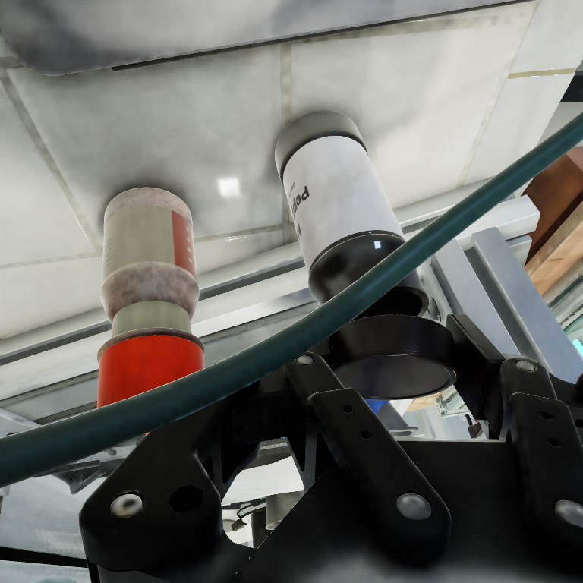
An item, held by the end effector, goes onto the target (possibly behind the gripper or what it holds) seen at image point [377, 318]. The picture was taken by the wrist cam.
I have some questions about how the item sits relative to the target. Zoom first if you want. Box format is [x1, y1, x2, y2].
[260, 240, 480, 460]
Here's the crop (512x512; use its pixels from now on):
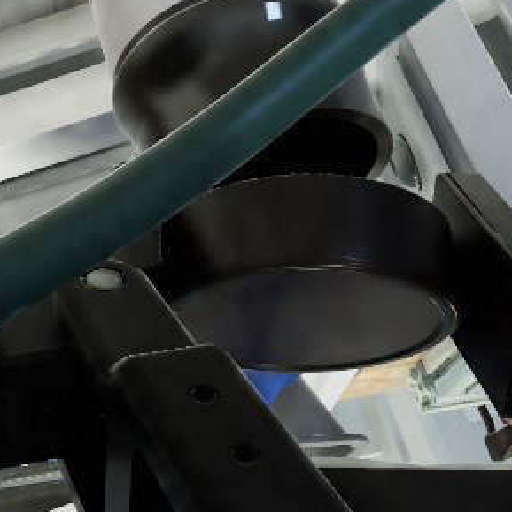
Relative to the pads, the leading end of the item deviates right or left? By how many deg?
Right, 1 degree
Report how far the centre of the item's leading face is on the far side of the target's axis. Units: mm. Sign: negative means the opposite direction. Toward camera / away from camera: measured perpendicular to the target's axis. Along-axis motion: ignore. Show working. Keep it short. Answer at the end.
Leading end at (299, 242), target at (273, 181)
Gap along the axis ≈ 11.6 mm
Pushed straight on, it lands at (275, 180)
Its miss has a component of 0.8 px to the near side
Scale that way ≈ 2.81 px/mm
Offset = 0.8 / 2.81 = 0.3 mm
=> -0.3
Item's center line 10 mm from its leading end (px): (303, 302)
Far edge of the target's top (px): (291, 230)
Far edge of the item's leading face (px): (317, 296)
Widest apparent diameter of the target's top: 248 px
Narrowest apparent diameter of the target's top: 113 px
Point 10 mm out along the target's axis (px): (293, 234)
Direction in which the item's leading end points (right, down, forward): [0.06, -0.85, 0.53]
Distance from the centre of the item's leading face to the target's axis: 0.5 mm
